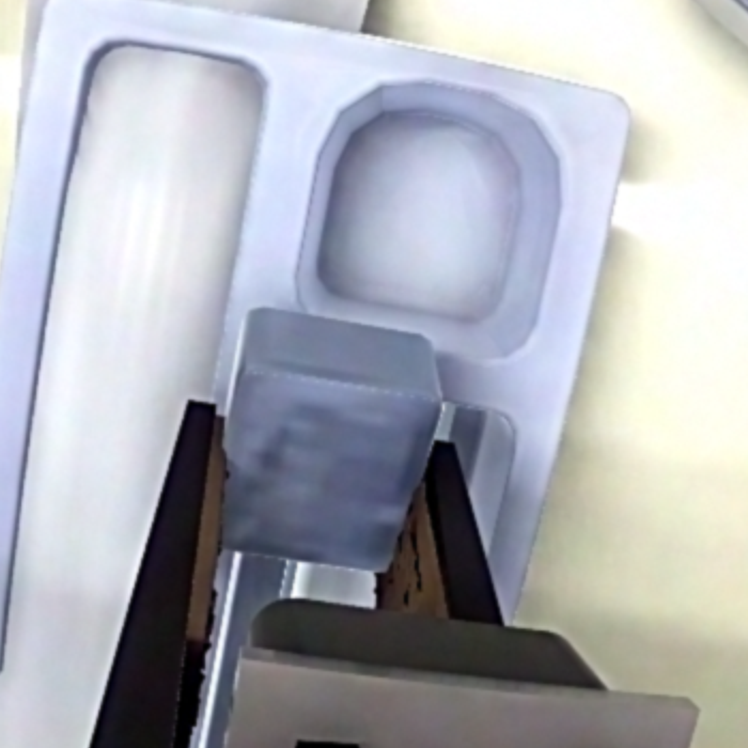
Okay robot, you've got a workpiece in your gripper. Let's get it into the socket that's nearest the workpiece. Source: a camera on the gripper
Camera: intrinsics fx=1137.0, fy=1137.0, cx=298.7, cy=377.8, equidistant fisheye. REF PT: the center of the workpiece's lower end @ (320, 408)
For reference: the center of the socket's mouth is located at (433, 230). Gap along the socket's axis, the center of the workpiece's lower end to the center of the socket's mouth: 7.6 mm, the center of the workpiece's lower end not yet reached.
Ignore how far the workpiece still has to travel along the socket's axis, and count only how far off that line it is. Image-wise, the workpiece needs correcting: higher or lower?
Higher
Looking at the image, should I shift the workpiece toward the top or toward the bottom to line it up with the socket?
Shift it toward the top of the image.
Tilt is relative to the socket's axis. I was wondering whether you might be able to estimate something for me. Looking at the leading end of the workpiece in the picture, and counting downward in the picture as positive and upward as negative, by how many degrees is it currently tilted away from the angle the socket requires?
-20°
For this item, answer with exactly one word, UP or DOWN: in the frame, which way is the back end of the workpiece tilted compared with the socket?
DOWN
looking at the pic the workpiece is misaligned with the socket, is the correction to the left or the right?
to the right
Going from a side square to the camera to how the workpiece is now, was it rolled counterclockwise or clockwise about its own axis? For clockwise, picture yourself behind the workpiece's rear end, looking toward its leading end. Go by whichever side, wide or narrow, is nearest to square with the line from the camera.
Clockwise
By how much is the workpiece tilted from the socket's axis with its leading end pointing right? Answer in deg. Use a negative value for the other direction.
0
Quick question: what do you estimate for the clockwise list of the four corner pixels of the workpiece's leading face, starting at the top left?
(246, 298), (436, 332), (385, 505), (212, 478)
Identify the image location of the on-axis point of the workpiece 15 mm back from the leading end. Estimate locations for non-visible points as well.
(320, 468)
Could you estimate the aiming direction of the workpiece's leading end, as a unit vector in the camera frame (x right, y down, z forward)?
[0.01, -0.53, 0.85]
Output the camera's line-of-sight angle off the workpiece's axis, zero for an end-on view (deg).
33 degrees
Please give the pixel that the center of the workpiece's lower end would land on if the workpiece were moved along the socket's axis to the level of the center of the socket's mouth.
(319, 397)
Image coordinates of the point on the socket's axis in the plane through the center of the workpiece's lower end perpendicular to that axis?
(438, 233)
